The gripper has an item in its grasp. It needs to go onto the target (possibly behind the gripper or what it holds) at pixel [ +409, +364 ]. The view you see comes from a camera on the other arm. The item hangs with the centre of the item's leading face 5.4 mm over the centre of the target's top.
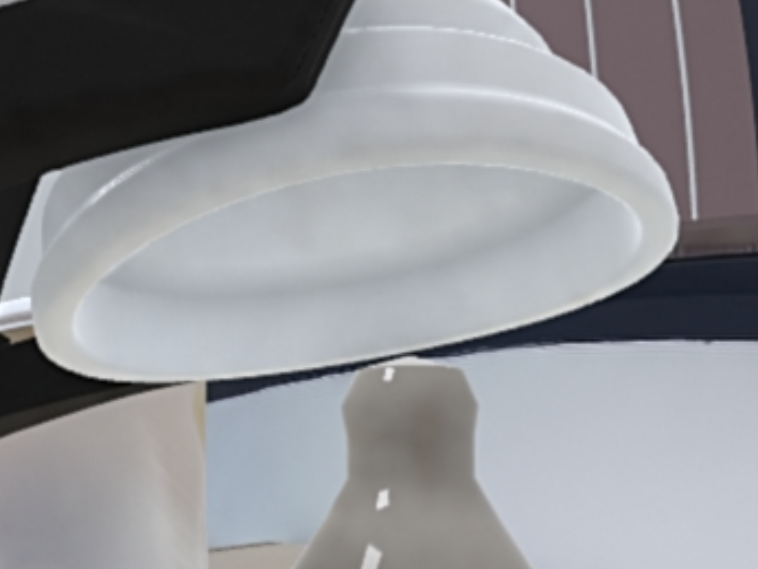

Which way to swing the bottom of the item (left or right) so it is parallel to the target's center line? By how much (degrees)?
left, 9°
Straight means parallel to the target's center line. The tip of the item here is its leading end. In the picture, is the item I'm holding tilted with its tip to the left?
No
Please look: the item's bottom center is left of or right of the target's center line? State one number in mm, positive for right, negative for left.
-4.0
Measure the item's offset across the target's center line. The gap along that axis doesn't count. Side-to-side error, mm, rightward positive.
-4.0 mm
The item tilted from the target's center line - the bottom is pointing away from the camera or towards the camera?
towards
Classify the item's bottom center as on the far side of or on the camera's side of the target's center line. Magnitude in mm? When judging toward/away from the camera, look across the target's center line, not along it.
camera's side, 5.7 mm
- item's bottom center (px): (360, 294)
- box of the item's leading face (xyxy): [36, 149, 680, 384]
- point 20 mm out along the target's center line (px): (404, 163)
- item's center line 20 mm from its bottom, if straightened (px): (356, 89)
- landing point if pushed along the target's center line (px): (362, 356)
